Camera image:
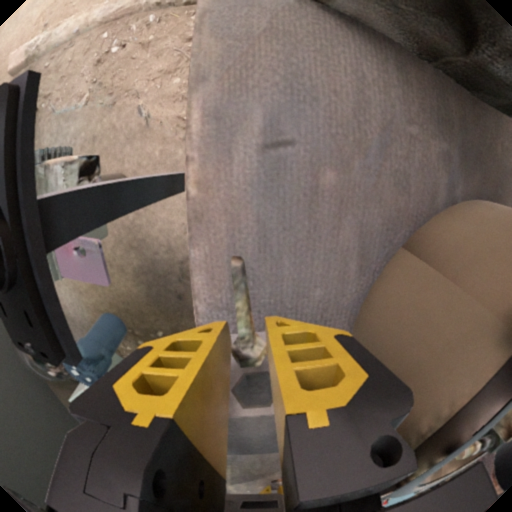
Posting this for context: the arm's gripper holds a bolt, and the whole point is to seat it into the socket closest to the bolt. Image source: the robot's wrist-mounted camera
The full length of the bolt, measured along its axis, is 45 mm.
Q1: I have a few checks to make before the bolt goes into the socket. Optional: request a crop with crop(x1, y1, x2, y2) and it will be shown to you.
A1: crop(130, 210, 400, 480)
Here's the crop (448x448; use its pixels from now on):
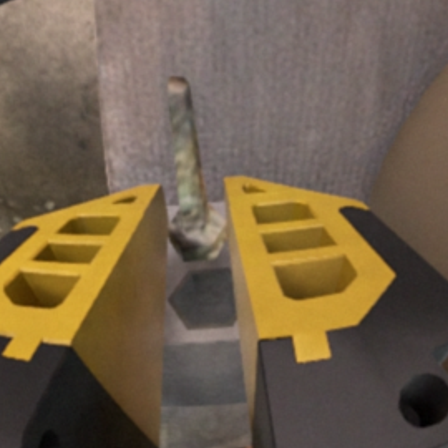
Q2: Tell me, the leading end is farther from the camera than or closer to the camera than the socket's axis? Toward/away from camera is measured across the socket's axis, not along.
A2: Farther
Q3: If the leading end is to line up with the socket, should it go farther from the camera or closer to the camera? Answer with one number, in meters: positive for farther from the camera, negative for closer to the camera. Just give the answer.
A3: -0.0071
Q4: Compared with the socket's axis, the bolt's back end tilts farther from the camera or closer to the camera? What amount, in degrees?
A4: 6° closer
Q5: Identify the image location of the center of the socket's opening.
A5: (209, 297)
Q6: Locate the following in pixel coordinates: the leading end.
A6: (198, 239)
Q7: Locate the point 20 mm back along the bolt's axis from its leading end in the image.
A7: (187, 184)
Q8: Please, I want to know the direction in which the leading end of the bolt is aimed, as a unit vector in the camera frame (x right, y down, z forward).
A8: [0.11, 0.88, 0.47]
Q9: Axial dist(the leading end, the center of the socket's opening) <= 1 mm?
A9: No
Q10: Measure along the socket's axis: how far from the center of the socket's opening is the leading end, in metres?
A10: 0.0158 m
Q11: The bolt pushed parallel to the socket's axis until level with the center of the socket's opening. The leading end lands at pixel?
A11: (205, 277)
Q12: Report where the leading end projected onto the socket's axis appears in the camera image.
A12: (202, 259)
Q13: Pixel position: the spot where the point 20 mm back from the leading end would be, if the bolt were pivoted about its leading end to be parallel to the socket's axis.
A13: (188, 178)
